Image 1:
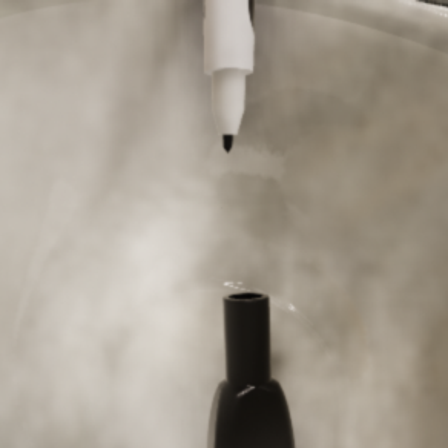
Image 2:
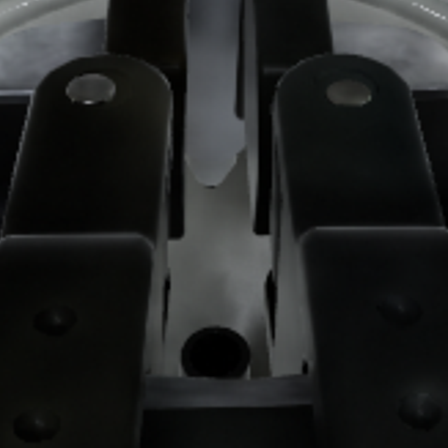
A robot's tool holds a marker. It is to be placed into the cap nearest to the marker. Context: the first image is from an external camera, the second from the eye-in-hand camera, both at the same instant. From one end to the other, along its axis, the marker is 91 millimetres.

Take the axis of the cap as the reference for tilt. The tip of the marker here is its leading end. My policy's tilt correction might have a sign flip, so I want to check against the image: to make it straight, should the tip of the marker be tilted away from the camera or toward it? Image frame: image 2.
The tip should be tilted toward the camera.
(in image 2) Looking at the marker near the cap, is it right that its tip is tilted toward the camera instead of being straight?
No
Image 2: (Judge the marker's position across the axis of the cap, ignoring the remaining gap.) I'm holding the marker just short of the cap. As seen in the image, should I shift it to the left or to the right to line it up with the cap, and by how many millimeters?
To the right, 1.6 mm
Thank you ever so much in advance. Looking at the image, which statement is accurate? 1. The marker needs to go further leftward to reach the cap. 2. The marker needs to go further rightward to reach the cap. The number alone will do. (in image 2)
2
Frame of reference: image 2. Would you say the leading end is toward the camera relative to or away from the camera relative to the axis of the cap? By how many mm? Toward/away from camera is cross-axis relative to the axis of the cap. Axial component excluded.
away, 5.0 mm
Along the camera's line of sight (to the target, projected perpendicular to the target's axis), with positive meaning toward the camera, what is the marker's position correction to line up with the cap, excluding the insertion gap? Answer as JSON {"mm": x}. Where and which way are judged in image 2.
{"mm": 5.0}
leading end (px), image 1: x=227, y=153
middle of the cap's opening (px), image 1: x=245, y=296
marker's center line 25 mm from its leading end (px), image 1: x=229, y=22
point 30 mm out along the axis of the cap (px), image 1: x=240, y=152
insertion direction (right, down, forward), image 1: [0.04, 0.99, 0.11]
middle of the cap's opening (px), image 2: x=215, y=354
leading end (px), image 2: x=209, y=187
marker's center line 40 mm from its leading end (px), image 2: x=216, y=22
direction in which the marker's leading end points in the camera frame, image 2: [-0.09, 0.64, 0.76]
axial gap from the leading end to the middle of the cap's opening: 30.7 mm
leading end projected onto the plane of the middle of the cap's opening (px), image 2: x=205, y=325
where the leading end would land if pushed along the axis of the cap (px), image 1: x=232, y=293
